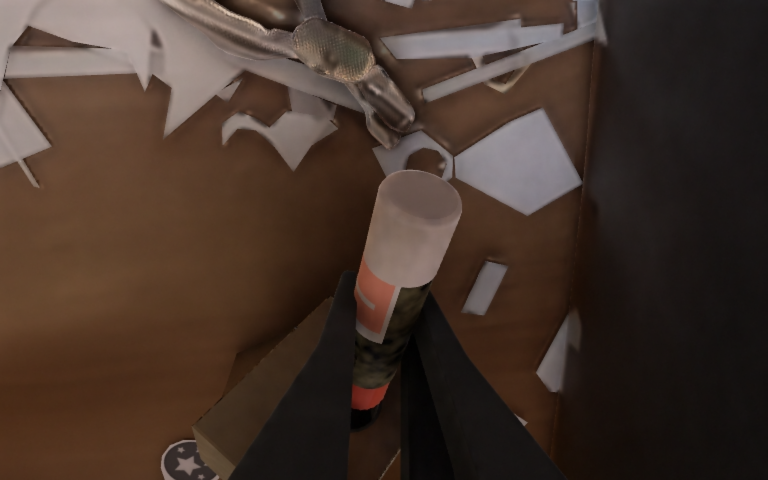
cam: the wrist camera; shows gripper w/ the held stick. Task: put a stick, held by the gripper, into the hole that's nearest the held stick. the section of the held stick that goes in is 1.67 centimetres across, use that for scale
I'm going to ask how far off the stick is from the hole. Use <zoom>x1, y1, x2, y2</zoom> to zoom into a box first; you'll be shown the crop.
<zoom>250, 260, 450, 460</zoom>
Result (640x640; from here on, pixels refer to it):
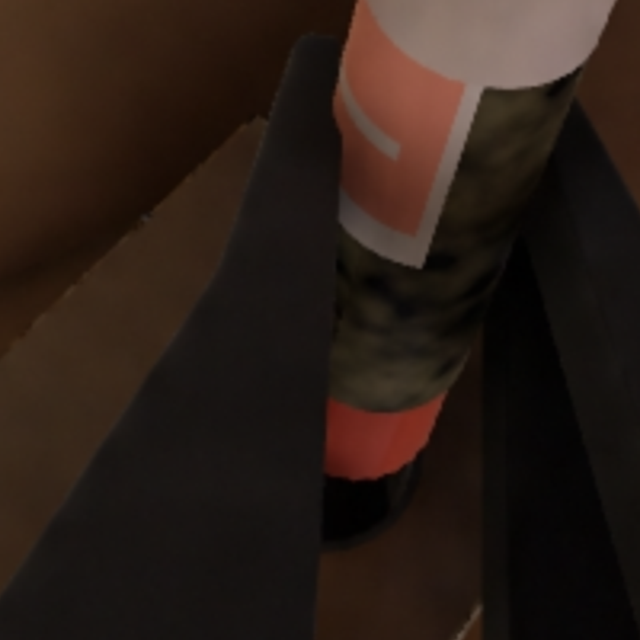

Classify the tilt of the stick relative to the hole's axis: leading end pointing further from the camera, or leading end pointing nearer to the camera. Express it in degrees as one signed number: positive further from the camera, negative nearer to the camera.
-4

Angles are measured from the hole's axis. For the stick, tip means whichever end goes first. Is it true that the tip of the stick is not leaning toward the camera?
No

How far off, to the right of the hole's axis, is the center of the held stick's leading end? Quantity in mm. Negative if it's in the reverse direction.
1.8

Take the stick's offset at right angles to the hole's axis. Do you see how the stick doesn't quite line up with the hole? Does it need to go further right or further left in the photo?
It needs to go further left.
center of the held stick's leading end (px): (352, 405)
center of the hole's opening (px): (320, 447)
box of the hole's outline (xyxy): [225, 359, 412, 542]
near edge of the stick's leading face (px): (327, 479)
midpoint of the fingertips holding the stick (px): (417, 87)
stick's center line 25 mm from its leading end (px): (395, 269)
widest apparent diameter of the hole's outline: 189 px
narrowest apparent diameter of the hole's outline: 180 px
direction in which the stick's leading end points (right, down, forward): [-0.19, 0.70, 0.69]
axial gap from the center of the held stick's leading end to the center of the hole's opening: 12.4 mm
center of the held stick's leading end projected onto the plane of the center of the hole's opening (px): (334, 454)
